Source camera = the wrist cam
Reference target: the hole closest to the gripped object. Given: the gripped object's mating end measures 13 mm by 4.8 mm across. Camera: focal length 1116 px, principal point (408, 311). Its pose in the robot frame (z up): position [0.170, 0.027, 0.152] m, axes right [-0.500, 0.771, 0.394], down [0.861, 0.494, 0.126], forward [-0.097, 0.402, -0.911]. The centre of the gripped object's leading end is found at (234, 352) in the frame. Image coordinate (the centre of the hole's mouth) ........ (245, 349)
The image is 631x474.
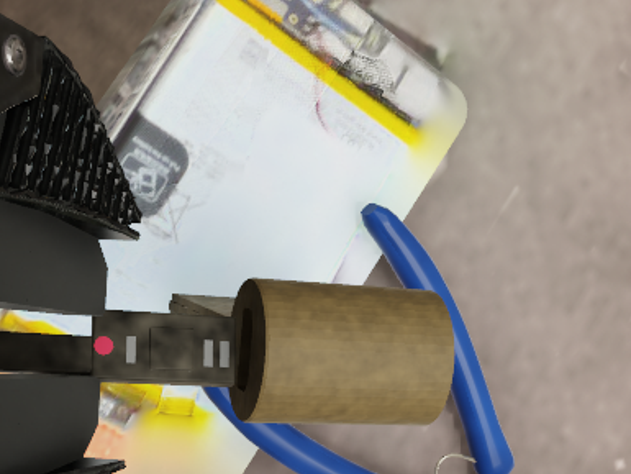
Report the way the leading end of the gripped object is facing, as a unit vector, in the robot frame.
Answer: [-0.45, 0.89, 0.07]
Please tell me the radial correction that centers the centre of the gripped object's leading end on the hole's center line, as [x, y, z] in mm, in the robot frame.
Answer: [-0.5, -0.2, -0.1]
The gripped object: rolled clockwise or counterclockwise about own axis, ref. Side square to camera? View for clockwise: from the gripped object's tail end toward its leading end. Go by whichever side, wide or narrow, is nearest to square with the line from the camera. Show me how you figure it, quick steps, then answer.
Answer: Across its leading end, its midline runs from (233, 385) to (234, 318)
Square to the camera, that would run from (232, 386) to (236, 317)
So it's rolled about 14° counterclockwise
Answer: counterclockwise
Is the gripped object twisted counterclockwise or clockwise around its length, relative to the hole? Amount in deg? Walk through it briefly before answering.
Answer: Across its leading end, its midline runs from (233, 385) to (234, 318)
Matched to the hole, that would run from (231, 386) to (236, 318)
So it's rolled about 23° counterclockwise
Answer: counterclockwise, 23°
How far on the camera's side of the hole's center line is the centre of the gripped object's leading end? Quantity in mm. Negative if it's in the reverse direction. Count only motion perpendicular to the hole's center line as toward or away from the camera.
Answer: 0.0
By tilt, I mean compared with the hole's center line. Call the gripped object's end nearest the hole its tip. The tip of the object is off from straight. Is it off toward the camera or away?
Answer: toward
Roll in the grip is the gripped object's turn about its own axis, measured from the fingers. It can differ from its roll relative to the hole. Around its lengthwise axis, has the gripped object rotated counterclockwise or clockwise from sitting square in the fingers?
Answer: counterclockwise
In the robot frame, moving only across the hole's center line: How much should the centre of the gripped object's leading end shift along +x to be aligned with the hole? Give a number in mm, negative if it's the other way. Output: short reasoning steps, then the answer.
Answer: Move down in the image ≈ -0.5 mm, along [0.88, 0.44, 0.15]
Move farther from the camera ≈ 0.0 mm, along [0.13, 0.07, -0.99]
x: -0.5 × 0.88 + 0.0 × 0.13 = -0.4 mm
Answer: -0.4
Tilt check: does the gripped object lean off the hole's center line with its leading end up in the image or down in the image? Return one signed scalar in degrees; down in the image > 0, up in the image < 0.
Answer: 0
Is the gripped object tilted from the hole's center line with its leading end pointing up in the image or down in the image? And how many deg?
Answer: 0°
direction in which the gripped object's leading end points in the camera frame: [0.94, 0.06, 0.34]
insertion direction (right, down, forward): [0.91, 0.06, 0.40]
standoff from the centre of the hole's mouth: 2.1 mm
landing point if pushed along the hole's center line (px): (245, 352)
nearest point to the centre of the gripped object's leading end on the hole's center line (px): (234, 349)
